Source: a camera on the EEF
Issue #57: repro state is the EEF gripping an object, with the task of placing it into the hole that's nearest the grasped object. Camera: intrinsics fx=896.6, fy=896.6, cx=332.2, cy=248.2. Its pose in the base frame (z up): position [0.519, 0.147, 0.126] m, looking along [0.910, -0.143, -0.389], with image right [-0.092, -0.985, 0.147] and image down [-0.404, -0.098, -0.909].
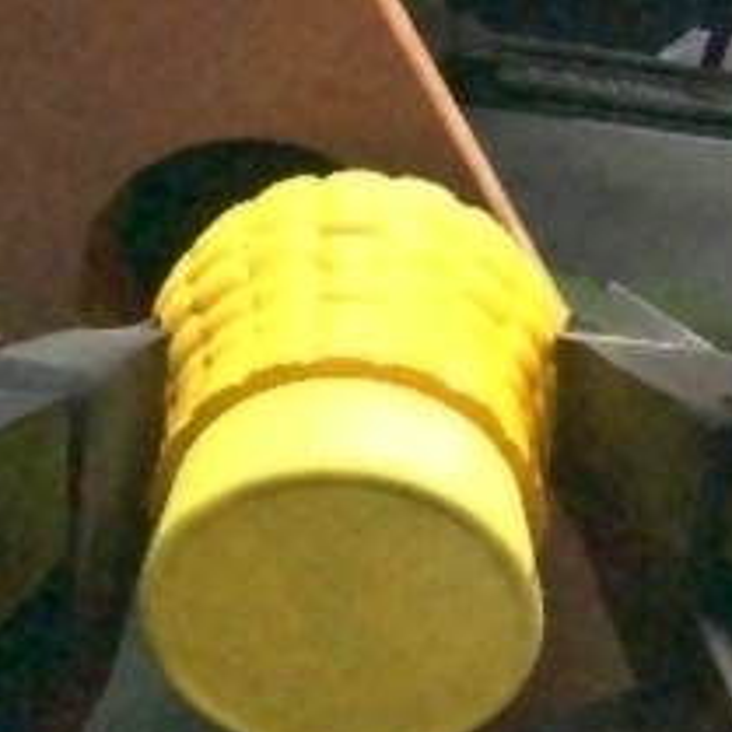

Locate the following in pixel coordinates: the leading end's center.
(356,346)

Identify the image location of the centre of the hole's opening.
(252,308)

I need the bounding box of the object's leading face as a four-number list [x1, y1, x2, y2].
[169, 170, 548, 496]

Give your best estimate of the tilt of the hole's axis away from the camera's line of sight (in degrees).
28

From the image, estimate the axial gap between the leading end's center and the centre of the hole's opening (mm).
13.9

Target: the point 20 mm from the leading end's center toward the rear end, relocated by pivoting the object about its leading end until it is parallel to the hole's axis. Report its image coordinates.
(353,467)

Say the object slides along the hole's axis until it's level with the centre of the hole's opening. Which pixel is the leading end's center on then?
(358,287)

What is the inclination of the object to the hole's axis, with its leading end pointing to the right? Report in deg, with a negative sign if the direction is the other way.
1

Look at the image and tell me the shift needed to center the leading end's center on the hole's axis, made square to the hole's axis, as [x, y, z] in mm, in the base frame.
[1.6, 11.7, -4.8]

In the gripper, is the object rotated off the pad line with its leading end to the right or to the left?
right

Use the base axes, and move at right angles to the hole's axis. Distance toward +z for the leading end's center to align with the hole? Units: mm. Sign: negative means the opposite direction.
-4.8

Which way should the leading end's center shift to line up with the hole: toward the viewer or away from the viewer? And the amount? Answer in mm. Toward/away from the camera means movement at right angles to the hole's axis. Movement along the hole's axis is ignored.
4.8 mm away

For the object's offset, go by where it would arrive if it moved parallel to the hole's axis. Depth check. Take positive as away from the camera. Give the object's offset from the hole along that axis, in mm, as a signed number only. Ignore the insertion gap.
-4.8

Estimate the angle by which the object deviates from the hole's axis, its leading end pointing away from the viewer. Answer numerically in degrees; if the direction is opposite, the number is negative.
-1

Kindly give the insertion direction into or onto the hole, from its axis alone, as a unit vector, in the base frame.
[0.99, -0.13, 0.00]
